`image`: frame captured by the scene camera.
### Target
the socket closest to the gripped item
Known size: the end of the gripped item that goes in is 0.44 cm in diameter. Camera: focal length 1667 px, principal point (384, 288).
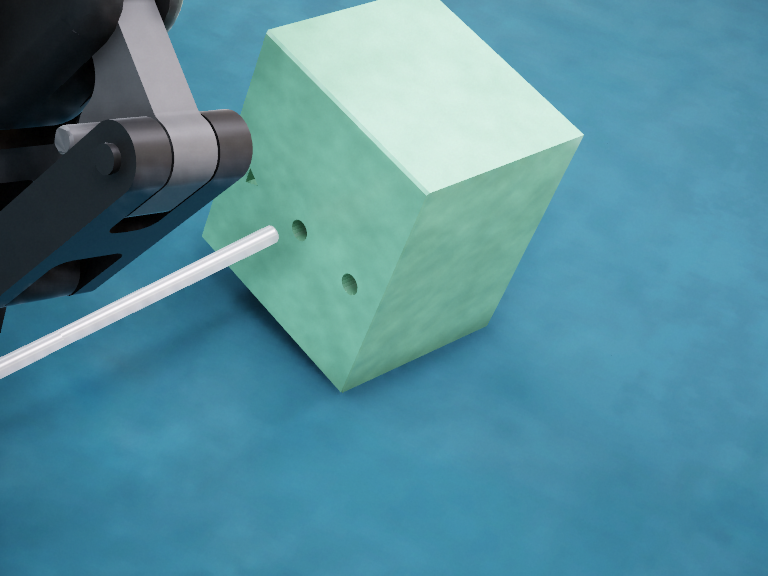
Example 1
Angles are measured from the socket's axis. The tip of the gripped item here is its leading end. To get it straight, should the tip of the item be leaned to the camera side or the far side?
Lean it 6° to the far side.

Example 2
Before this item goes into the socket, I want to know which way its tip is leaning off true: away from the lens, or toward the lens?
Toward the lens

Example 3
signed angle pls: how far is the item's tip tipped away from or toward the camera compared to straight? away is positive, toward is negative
-6°

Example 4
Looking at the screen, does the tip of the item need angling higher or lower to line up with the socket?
Lower

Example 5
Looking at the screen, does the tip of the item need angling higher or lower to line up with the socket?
Lower

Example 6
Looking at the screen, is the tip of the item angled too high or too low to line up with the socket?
Too high

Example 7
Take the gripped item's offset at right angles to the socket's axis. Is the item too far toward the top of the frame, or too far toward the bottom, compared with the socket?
Too far toward the top
